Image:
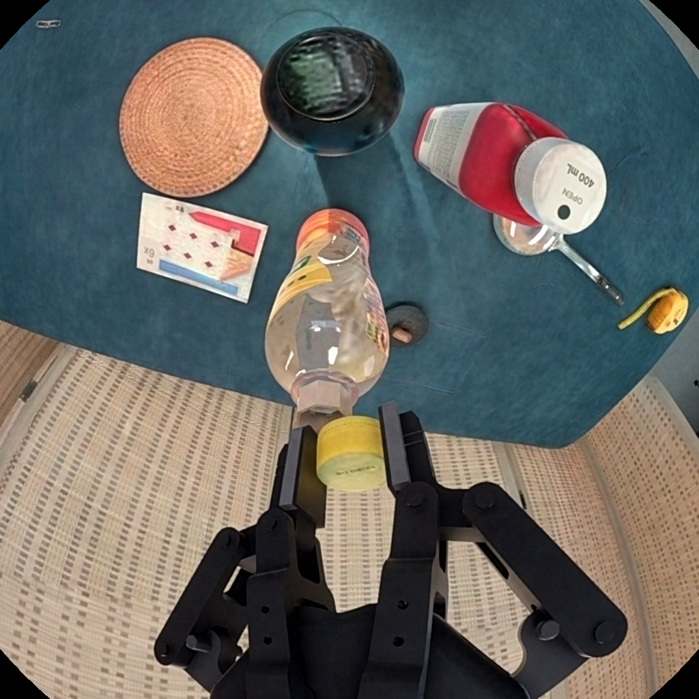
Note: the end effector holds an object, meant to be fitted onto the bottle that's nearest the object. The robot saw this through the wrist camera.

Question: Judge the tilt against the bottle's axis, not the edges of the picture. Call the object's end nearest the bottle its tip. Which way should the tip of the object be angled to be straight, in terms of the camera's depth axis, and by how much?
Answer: Toward the camera, 3°

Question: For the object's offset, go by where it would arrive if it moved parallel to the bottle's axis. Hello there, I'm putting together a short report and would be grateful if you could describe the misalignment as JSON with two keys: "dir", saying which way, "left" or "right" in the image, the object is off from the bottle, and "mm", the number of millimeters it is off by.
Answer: {"dir": "right", "mm": 13}

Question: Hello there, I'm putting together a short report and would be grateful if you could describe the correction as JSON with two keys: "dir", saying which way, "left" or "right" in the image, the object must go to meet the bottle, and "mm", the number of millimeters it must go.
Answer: {"dir": "left", "mm": 13}
